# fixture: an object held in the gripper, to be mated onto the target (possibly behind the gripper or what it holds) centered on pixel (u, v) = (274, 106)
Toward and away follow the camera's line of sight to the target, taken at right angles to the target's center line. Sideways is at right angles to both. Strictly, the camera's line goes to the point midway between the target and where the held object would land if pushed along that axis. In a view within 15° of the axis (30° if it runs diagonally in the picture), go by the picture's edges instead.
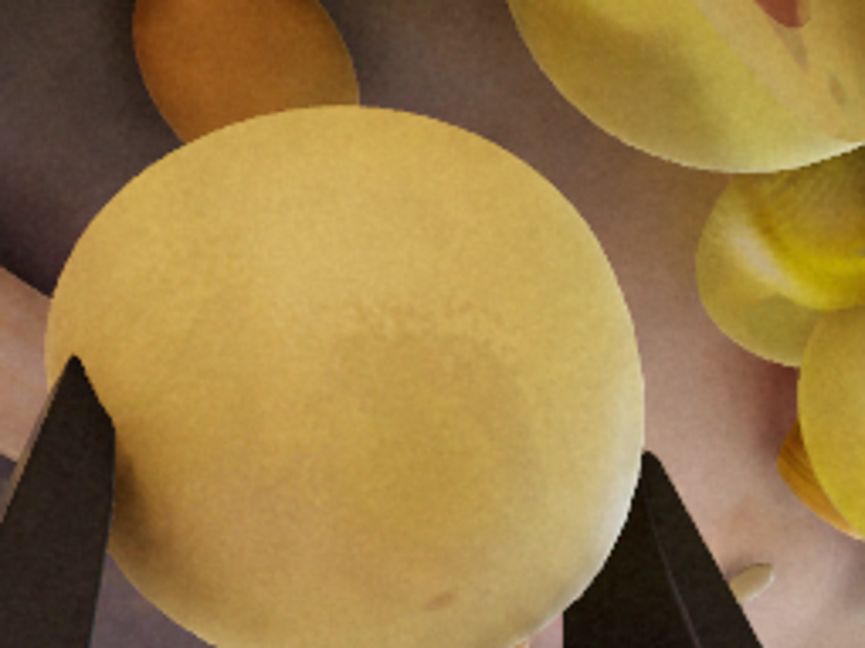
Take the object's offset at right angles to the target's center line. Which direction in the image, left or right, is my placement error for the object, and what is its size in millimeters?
Left, 7.9 mm
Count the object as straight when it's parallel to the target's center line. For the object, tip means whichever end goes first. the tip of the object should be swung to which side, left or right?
left
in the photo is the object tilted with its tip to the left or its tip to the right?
right
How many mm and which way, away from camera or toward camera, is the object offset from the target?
7.2 mm away from the camera.
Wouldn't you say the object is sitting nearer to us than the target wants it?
No
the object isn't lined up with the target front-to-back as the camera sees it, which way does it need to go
forward, toward the camera
